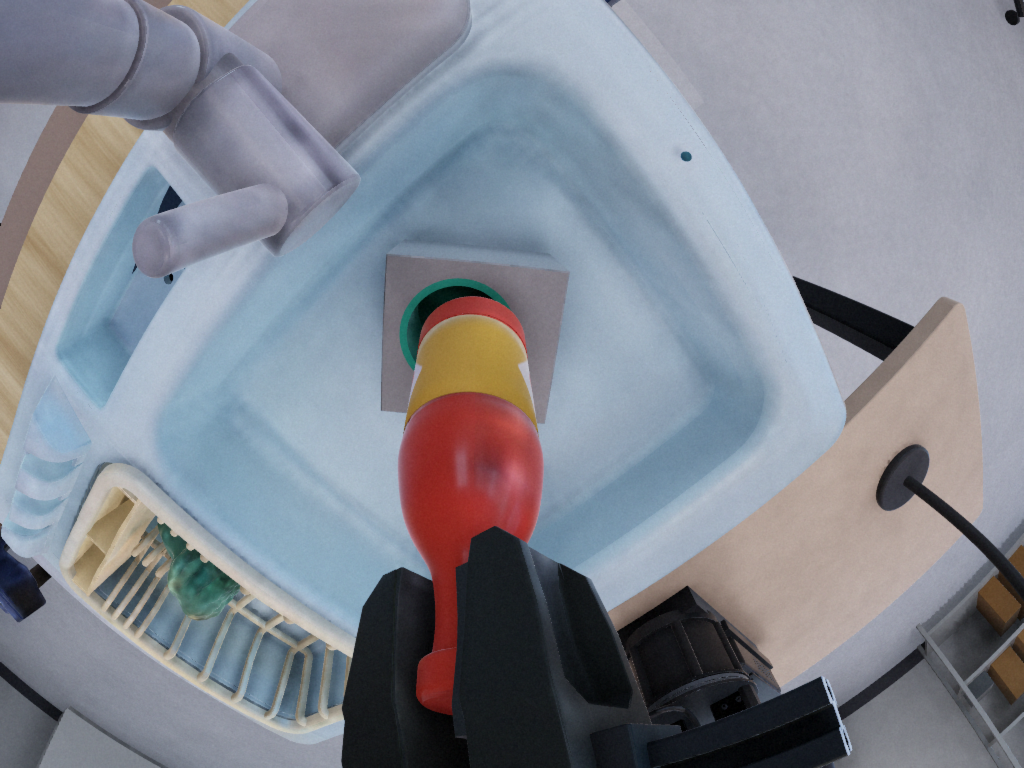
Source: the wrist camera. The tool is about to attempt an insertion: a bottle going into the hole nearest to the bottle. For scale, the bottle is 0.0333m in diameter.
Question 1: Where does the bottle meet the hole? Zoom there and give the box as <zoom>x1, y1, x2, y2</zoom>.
<zoom>280, 190, 680, 590</zoom>
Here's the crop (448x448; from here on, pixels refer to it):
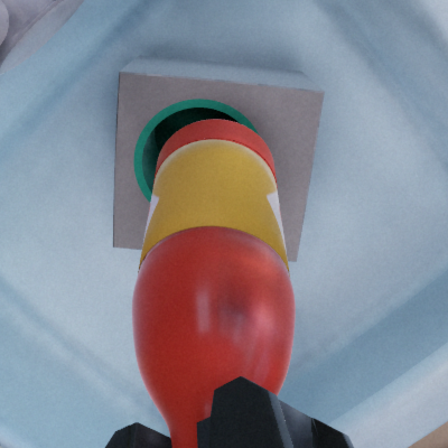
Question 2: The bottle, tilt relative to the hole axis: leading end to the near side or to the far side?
near side
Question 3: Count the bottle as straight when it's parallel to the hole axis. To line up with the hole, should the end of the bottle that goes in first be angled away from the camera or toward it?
away
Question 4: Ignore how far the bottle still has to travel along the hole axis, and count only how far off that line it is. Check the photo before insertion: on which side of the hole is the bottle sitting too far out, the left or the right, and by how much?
The right, 4.7 mm
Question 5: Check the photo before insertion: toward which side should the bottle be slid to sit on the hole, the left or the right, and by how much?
The left, 4.7 mm
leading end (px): (215, 169)
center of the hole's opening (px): (199, 164)
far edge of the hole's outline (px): (197, 217)
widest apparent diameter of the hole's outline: 115 px
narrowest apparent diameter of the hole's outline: 109 px
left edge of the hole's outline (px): (141, 162)
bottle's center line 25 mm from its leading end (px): (214, 222)
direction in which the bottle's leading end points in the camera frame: [-0.06, -0.60, 0.80]
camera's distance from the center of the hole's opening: 15.8 cm
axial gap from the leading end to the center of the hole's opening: 5.5 mm
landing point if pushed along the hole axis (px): (215, 163)
